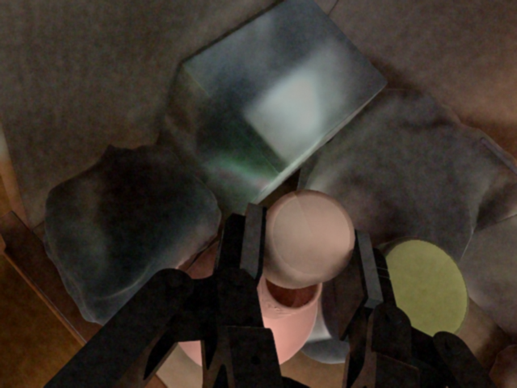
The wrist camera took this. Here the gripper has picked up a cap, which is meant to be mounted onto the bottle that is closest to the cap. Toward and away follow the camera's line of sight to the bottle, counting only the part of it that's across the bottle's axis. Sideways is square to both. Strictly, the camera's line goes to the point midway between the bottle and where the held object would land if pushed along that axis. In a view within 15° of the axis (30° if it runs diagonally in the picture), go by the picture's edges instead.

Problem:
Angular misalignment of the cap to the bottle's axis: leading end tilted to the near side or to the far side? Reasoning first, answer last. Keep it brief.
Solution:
Leading end at (292, 245)
20 mm back along its center line: (305, 237)
If it were straight, that would be at (312, 232)
The difference has a component of 8.3 px to the near side
At about 2.42 px/mm, that's 8.3 / 2.42 = 3.4 mm
Its tail end leans asin(3.4 / 20) = 10° that way, so its leading end points to the far side
So: Far side
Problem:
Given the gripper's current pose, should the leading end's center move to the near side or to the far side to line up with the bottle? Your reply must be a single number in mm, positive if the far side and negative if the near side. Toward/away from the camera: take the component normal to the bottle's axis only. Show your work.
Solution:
Leading end at (292, 245), bottle at (292, 278)
Gap along the axis ≈ 29.8 mm
Pushed straight on, it lands at (267, 262)
Its miss has a component of 13.2 px to the near side
Scale that way ≈ 2.03 px/mm
Offset = 13.2 / 2.03 = 6.5 mm
So: +6.5
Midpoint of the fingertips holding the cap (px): (301, 245)
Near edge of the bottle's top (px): (265, 294)
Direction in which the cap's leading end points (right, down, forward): [-0.18, 0.24, 0.95]
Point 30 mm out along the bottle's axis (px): (320, 264)
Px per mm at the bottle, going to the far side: 2.0
